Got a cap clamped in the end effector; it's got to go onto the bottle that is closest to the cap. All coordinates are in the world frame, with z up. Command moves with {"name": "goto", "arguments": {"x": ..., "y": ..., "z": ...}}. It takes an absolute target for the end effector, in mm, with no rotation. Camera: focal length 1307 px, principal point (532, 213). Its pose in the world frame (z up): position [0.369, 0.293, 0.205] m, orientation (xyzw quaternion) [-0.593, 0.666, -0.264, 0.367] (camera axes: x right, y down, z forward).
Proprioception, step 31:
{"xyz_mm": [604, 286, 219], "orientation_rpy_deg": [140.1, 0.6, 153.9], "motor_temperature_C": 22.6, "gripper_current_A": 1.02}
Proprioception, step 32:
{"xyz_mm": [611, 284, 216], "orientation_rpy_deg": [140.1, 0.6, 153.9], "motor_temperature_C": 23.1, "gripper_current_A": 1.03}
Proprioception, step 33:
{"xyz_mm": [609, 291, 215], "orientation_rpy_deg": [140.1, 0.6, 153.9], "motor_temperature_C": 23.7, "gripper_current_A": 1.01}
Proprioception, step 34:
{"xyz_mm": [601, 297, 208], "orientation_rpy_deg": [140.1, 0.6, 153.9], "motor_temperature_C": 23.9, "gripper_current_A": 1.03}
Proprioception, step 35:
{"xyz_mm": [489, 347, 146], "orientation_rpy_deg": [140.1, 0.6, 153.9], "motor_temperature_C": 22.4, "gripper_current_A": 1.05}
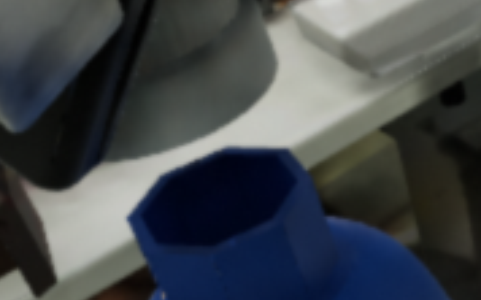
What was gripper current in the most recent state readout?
1.05 A
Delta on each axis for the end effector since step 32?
[-122, 63, -70]
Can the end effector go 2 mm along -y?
{"name": "goto", "arguments": {"x": 489, "y": 345, "z": 146}}
